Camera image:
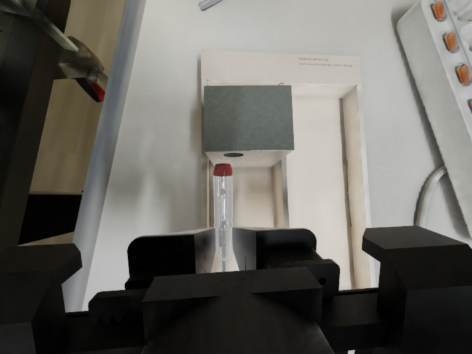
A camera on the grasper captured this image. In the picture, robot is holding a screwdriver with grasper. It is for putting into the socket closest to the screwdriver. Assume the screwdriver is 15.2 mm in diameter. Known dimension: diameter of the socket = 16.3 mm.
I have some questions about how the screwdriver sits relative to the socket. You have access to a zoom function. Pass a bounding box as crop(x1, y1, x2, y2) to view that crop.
crop(160, 120, 270, 230)
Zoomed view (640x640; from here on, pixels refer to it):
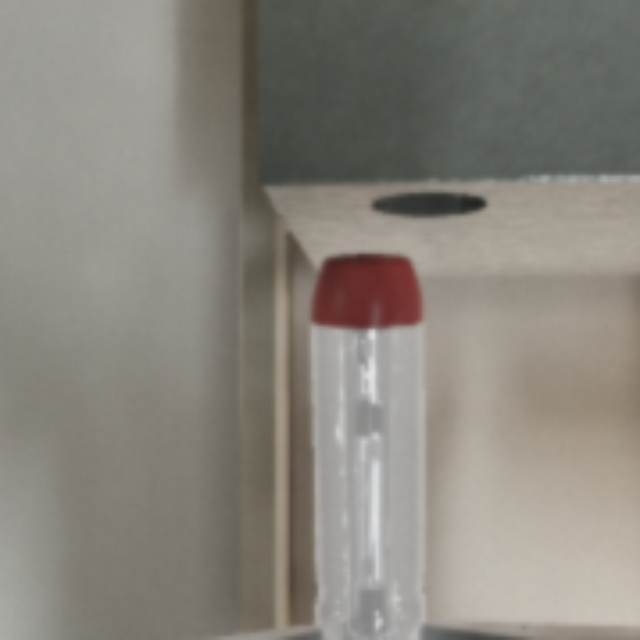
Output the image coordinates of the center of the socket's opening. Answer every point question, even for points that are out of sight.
(429, 205)
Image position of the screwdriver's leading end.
(366, 256)
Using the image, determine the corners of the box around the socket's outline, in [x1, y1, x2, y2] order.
[370, 192, 487, 217]
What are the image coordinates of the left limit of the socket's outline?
(370, 205)
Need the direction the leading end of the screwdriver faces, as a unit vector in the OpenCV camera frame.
[0.00, -0.99, -0.14]
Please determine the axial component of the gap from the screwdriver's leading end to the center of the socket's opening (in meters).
0.0080 m
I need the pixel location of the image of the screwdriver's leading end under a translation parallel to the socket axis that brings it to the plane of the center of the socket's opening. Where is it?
(366, 197)
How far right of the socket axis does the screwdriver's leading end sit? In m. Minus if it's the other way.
-0.0086
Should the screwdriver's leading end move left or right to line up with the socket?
right
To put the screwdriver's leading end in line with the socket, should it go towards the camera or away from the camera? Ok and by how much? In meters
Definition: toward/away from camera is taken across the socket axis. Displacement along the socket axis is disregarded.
Unclear from this view: probably between 0.0030 m towards and 0.0070 m away. I'd look again from closer, or from another side.
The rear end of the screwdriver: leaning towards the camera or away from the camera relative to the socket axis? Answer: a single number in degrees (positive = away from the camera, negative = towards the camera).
13
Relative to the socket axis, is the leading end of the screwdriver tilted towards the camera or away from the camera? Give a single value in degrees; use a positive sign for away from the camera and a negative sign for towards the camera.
-13
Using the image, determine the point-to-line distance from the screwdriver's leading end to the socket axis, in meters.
0.0102 m
